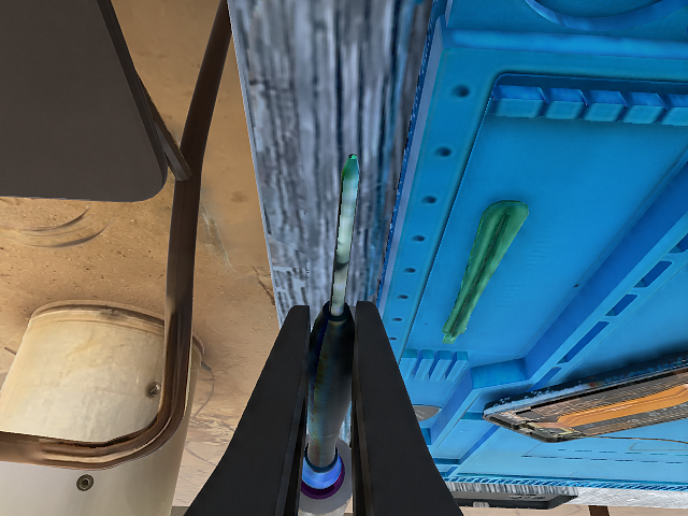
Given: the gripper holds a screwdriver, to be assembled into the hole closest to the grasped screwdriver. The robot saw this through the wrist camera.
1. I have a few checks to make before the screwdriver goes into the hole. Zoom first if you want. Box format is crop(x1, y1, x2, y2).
crop(250, 376, 390, 516)
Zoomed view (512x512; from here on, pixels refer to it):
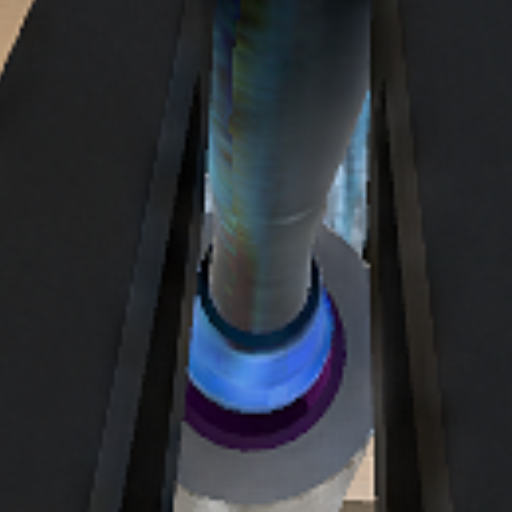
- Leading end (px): (253, 333)
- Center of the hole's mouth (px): (252, 348)
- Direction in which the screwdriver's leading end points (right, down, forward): [-0.07, 0.64, 0.77]

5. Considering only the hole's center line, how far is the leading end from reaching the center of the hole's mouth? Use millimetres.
Unclear from nearly end-on: about 5 to 23 mm. A look from the side would help.

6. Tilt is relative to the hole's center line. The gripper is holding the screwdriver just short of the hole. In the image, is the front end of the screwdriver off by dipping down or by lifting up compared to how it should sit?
down

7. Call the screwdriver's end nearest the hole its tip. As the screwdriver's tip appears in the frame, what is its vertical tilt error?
Tip tilted down
